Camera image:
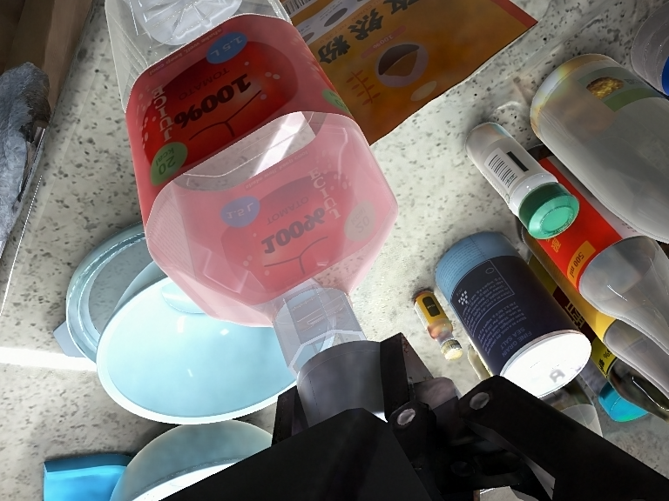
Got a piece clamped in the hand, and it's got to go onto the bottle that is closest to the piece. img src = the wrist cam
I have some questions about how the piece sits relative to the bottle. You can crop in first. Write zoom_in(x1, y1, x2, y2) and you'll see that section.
zoom_in(240, 280, 410, 450)
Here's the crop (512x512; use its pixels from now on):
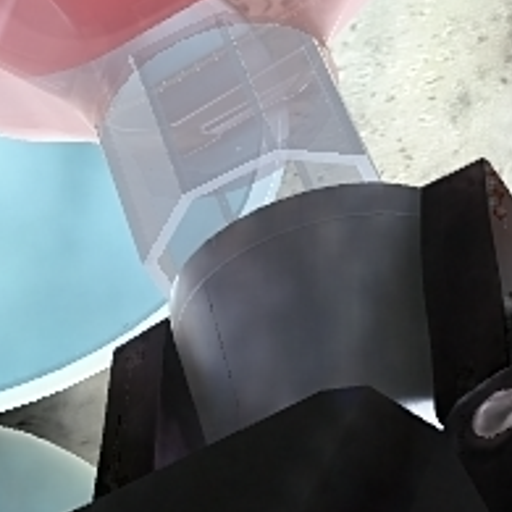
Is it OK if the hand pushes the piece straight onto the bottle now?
Not yet. Tilt the piece's tail end 6° right and 3° toward the camera, pivoting on its leading end. Shift the piece 4 mm left and 3 mm toward the camera. Then slide it straight on.
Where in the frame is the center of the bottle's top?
(270, 237)
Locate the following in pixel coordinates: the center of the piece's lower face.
(323, 277)
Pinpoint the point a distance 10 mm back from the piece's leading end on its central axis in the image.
(346, 360)
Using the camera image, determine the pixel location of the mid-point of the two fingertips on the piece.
(342, 312)
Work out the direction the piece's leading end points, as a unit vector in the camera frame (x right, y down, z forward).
[-0.22, -0.71, 0.67]
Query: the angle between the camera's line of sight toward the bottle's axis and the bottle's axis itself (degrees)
54°
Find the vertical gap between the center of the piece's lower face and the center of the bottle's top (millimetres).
5 mm
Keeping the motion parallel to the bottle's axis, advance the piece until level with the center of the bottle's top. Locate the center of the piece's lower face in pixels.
(309, 242)
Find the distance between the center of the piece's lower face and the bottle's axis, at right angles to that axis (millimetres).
5 mm
